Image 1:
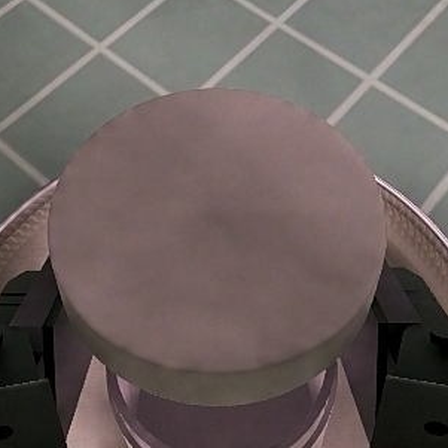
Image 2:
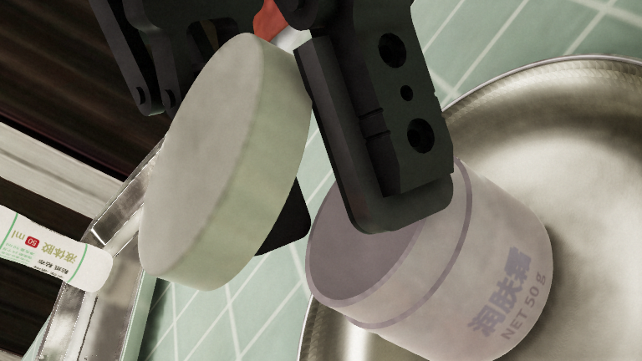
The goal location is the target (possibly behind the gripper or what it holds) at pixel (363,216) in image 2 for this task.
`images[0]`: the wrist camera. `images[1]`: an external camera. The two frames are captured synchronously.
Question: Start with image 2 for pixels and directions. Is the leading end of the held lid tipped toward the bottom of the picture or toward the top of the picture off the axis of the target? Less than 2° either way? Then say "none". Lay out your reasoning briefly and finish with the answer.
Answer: Leading end at [241, 170]
10 mm back along its center line: [199, 152]
If it were straight, that would be at [201, 148]
The difference has a component of 4.7 px toward the bottom of the picture
At about 4.88 px/mm, that's 4.7 / 4.88 = 1.0 mm
Its rear end leans asin(1.0 / 10) = 6° that way, so its leading end points toward the top of the picture
=> up

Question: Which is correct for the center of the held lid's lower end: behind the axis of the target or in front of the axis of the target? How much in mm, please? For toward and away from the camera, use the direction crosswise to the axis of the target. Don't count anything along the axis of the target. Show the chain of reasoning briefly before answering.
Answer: Image 2: leading end at [241, 170], target at [363, 216]
Image 1: leading end at [217, 248], target at [220, 344]
Let g be the gap along the axis, d the offset away from image 2's camera, and s the offset downward in image 2
s ≈ 4.1 mm
In image 2 it looks 27.1 mm out along the axis: 0.86 g + 0.51 d - 0.01 s = 27.1
In image 1 it looks 0.2 mm across the axis (right is positive): 0.91 d + 0.41 s = 0.2
Solving: g = 32.5 mm, d = -1.6 mm
=> in front, 1.6 mm
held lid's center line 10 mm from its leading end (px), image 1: [216, 214]
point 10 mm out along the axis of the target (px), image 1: [219, 325]
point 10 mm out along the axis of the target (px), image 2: [330, 198]
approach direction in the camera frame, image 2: [0.78, 0.44, 0.44]
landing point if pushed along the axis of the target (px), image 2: [358, 233]
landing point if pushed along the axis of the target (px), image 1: [220, 323]
